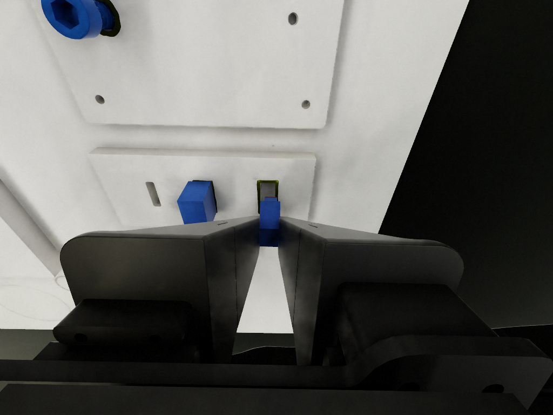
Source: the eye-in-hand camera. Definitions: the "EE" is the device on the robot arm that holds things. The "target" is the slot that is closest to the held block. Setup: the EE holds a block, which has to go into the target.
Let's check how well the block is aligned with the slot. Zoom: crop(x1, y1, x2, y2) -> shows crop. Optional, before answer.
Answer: crop(210, 150, 320, 260)
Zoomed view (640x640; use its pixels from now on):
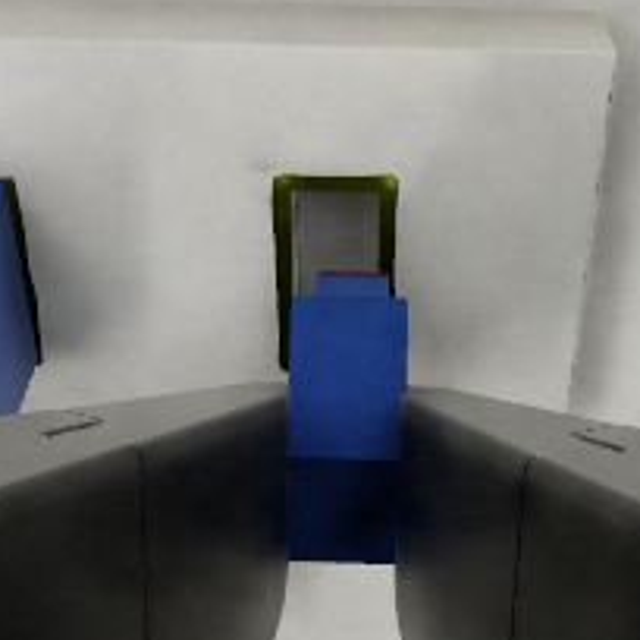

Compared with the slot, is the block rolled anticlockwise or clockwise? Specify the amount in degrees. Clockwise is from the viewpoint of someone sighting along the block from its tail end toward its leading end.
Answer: Clockwise, 1°

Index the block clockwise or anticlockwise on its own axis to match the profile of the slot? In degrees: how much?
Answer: Anticlockwise, 1°

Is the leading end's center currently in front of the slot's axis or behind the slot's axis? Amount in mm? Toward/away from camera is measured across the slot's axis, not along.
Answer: Behind, 4 mm

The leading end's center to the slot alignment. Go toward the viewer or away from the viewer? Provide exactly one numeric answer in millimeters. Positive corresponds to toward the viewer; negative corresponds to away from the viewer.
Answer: 4

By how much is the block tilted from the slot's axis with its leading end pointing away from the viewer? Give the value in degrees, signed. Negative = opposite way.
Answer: 13

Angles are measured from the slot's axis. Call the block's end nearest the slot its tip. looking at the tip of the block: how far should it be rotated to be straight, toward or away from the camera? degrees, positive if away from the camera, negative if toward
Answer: -13°

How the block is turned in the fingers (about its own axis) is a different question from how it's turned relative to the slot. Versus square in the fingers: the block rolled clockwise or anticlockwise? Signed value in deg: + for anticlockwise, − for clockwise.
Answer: -1
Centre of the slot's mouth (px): (334, 280)
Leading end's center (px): (349, 361)
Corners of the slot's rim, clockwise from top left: (289, 189), (380, 192), (376, 363), (293, 361)
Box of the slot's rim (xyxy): [289, 189, 380, 363]
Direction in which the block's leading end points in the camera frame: [0.00, -0.43, 0.90]
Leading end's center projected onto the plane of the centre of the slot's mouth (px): (351, 314)
